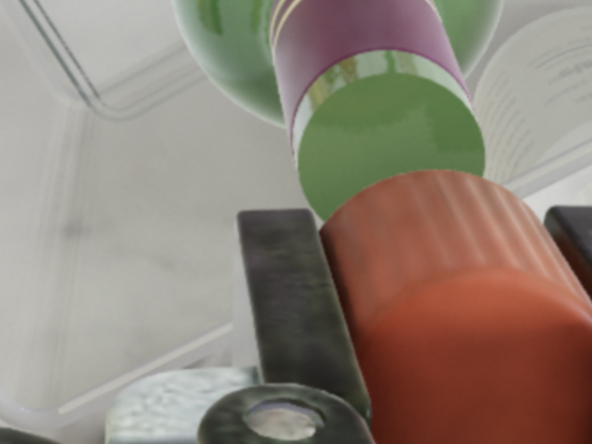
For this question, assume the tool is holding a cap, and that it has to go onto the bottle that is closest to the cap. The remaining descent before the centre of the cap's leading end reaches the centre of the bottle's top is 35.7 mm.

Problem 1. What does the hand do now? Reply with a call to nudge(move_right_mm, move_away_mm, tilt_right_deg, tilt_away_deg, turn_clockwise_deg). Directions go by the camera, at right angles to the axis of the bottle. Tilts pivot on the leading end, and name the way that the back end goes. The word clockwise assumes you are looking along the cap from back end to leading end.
nudge(0.0, 1.9, -3, 0, 0)
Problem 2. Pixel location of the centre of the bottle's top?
(391, 161)
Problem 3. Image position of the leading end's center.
(428, 291)
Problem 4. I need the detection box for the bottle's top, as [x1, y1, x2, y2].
[296, 73, 485, 247]
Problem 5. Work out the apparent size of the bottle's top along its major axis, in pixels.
190 px
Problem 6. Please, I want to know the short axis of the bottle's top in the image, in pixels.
173 px
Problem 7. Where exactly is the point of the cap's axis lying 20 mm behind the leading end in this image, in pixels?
(475, 399)
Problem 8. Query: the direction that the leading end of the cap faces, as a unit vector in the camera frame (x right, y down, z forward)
[0.00, -0.26, 0.97]
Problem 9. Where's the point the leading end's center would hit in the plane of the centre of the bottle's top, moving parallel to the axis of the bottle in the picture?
(386, 145)
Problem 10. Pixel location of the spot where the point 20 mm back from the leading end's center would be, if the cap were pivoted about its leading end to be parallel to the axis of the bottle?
(460, 403)
